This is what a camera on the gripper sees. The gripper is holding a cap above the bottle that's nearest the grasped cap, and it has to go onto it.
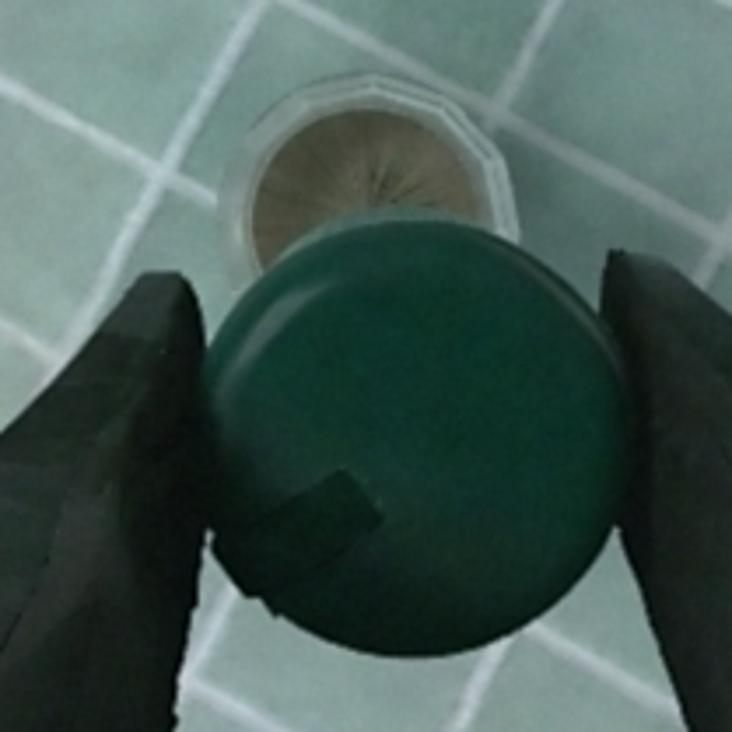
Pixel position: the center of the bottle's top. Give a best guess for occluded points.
(364, 226)
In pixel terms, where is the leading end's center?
(401, 370)
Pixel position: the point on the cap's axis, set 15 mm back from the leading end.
(404, 422)
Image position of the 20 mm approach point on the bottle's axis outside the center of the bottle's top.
(360, 237)
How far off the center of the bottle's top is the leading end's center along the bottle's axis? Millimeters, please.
Can't tell exactly when looking along the axis: probably 0 to 13 mm. A side view would help.
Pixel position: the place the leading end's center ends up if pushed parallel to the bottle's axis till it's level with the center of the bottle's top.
(400, 365)
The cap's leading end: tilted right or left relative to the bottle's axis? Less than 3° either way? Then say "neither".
neither
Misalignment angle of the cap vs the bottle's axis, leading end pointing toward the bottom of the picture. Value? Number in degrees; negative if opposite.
-8
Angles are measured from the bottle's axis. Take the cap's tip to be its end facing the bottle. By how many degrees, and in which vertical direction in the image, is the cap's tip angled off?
8° up
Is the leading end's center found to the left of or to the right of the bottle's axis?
Right
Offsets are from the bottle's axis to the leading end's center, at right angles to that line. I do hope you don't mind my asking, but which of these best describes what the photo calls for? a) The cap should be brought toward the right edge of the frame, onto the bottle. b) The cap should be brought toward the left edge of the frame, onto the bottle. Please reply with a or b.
b
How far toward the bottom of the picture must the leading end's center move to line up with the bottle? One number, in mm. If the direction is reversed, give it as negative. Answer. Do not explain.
-14.1
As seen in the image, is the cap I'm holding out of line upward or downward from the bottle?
downward
